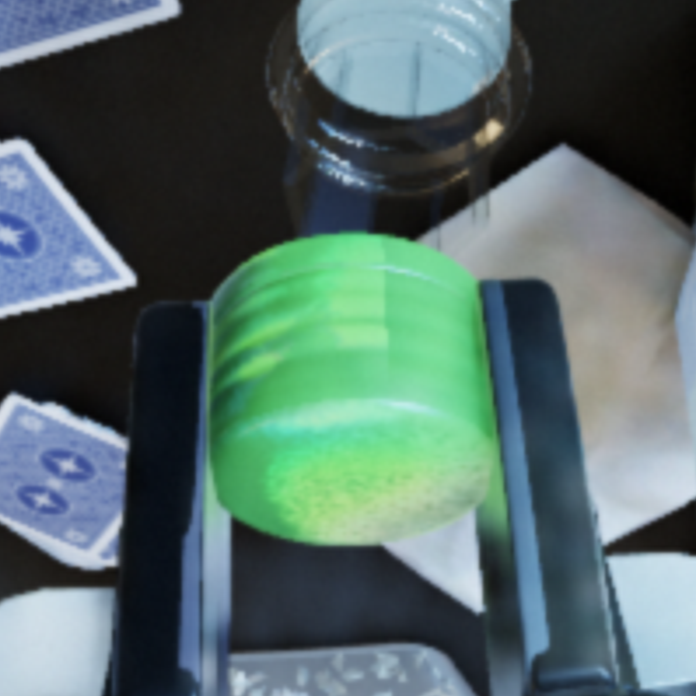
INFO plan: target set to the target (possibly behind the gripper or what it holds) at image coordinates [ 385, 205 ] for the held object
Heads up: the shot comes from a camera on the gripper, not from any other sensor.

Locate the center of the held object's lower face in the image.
(348, 321)
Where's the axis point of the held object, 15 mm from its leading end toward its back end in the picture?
(351, 459)
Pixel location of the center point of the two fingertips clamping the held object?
(345, 345)
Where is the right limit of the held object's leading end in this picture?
(487, 322)
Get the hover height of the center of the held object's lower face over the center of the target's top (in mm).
11.8 mm
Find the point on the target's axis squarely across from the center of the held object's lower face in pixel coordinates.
(376, 291)
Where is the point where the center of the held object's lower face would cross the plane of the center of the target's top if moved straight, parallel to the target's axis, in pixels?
(360, 235)
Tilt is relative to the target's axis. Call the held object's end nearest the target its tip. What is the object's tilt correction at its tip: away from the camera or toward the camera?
The tip needs 4° away from the camera.
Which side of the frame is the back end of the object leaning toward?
Right
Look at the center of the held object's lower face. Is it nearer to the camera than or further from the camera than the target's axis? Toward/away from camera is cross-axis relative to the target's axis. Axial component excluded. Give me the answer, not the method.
Further
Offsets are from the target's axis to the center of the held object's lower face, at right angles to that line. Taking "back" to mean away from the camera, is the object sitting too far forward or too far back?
too far back
